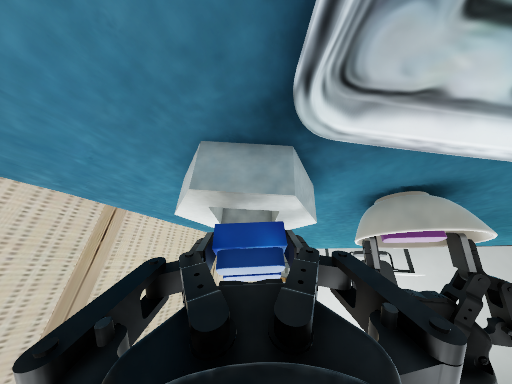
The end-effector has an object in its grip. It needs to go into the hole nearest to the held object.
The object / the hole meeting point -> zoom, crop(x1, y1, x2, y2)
crop(200, 160, 340, 300)
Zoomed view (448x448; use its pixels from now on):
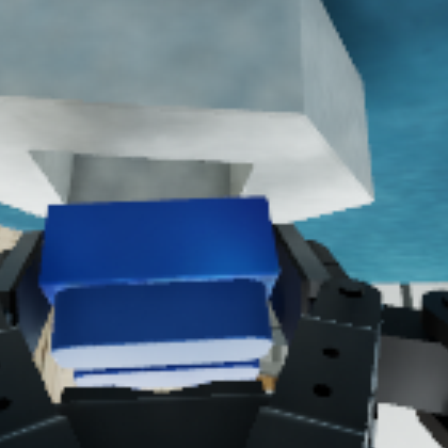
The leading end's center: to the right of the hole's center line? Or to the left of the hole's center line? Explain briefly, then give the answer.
Leading end at (160, 242), hole at (145, 189)
Gap along the axis ≈ 16.9 mm
Pushed straight in, it lands at (164, 191)
Its miss has a component of 19.4 px right
Scale that way ≈ 3.03 px/mm
Offset = 19.4 / 3.03 = 6.4 mm
Final answer: Right
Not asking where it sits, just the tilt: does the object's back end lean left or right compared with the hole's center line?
Right
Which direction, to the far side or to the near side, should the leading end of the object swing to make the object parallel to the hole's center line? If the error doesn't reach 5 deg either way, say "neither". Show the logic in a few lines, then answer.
If it were straight, the object would be seen about 79° from end-on
It's seen about 68° from end-on
Its back end leans 79 - 68 = 11° to the near side, so its leading end points to the far side
Final answer: Near side
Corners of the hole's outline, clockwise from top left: (25, 149), (255, 163), (230, 218), (66, 207)
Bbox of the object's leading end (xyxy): [46, 193, 268, 279]
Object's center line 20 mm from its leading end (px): (162, 307)
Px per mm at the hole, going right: 3.0
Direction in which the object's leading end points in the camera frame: [-0.05, -0.80, 0.60]
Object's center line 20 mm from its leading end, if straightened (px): (155, 309)
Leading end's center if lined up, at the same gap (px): (140, 240)
